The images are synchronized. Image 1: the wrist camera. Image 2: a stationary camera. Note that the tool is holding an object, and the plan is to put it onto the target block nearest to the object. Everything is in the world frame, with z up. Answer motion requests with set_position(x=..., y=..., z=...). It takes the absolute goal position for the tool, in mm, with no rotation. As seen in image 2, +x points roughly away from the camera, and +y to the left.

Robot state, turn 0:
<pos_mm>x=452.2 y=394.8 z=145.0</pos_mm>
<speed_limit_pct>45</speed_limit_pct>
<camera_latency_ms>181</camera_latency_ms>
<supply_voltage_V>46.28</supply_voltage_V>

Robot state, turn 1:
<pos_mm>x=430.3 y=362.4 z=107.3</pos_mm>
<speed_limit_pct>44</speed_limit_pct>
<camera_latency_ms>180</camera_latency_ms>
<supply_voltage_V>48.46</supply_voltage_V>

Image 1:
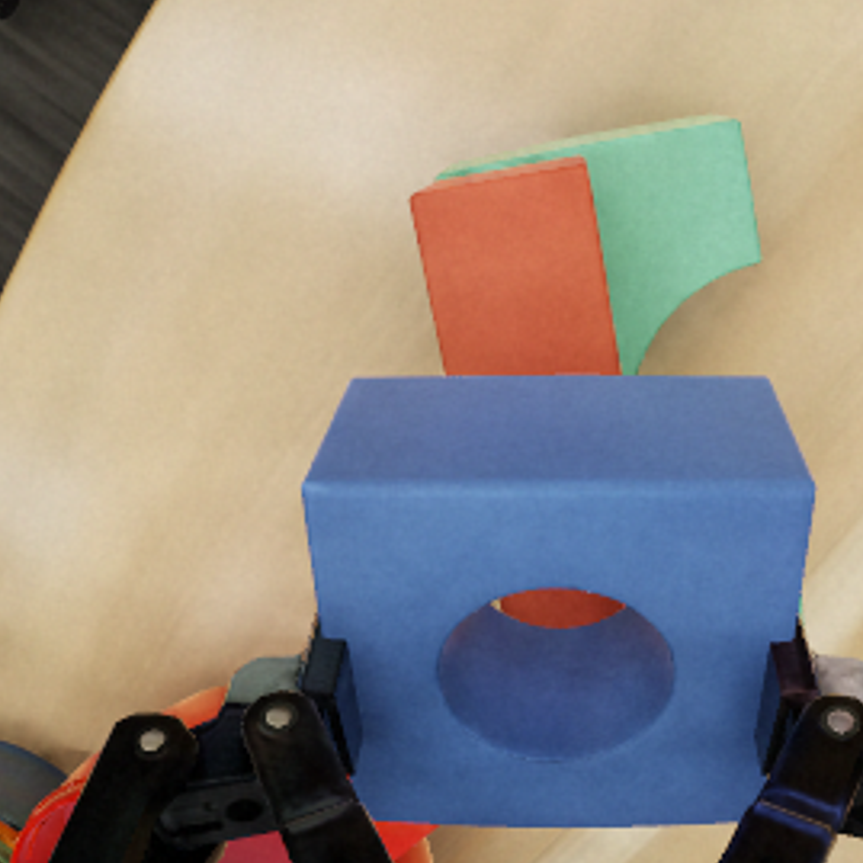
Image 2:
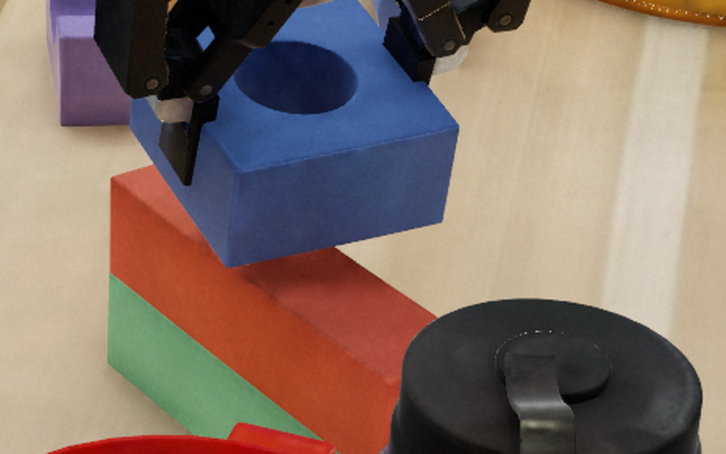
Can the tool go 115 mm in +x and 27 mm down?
set_position(x=545.3, y=362.4, z=80.3)
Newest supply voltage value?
48.46 V
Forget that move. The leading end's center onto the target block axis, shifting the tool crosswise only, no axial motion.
set_position(x=425.8, y=359.4, z=107.3)
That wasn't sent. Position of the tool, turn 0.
x=452.2 y=394.8 z=145.0
